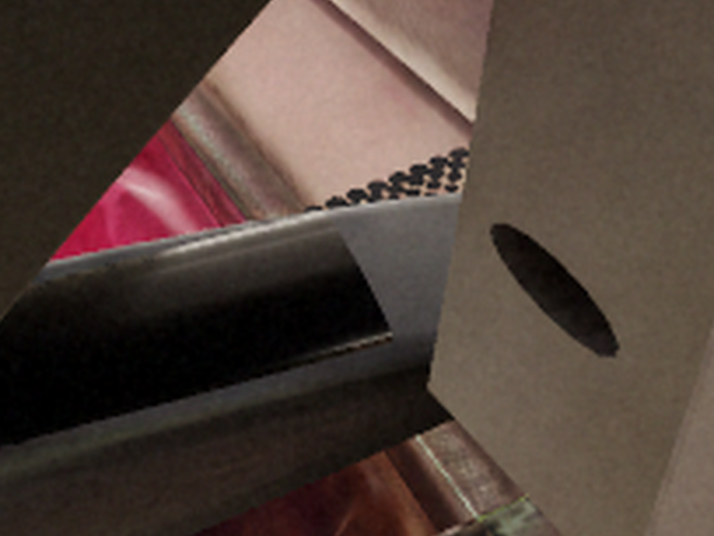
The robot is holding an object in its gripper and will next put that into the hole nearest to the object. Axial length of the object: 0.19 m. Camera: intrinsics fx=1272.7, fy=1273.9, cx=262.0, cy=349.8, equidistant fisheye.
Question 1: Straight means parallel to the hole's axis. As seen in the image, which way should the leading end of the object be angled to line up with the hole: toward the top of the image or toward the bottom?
bottom

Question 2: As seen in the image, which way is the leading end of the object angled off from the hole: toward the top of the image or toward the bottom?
top

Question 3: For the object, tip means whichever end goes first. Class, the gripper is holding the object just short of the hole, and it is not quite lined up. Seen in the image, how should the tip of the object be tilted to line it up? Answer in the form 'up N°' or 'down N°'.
down 3°

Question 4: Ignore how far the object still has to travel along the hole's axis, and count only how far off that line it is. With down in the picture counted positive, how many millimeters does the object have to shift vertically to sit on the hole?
4.2 mm

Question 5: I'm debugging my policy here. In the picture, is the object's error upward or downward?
Upward

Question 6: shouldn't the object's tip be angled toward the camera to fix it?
no

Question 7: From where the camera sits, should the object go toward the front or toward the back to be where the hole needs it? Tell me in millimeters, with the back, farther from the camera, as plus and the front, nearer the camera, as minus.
+3.5 mm

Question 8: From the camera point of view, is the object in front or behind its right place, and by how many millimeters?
In front, 3.5 mm
